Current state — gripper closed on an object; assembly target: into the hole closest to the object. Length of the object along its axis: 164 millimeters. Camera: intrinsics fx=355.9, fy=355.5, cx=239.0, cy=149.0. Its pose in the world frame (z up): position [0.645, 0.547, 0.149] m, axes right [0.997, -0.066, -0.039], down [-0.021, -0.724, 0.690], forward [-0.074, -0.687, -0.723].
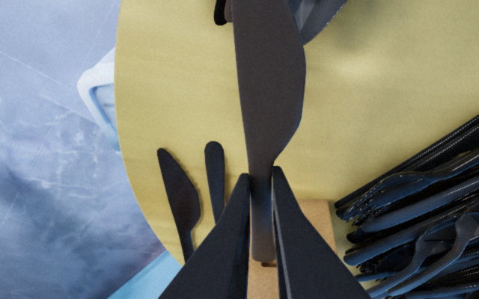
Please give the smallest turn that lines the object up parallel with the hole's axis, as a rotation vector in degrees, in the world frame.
[-3, 0, 0]
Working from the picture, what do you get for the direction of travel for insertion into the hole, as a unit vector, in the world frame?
[0.00, -1.00, 0.00]
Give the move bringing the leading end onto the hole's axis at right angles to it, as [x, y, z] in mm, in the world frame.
[5.2, 0.0, -2.0]
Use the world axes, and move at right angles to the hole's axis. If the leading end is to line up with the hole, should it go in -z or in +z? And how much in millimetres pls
-z, 2.0 mm
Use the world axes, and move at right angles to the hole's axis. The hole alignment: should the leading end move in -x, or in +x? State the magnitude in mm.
+x, 5.2 mm
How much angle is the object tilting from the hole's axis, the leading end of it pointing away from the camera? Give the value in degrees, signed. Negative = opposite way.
3
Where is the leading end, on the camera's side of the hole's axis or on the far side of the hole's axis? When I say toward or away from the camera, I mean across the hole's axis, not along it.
Camera's side
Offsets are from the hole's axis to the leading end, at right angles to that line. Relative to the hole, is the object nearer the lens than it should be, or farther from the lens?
Nearer
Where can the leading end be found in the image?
[264, 258]
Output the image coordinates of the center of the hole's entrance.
[273, 263]
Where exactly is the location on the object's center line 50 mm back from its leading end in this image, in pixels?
[262, 206]
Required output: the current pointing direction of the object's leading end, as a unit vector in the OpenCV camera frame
[0.07, 0.69, 0.72]
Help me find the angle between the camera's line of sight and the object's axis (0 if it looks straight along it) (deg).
27°
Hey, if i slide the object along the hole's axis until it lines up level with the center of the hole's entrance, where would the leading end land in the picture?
[264, 266]
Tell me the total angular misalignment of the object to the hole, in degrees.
3°
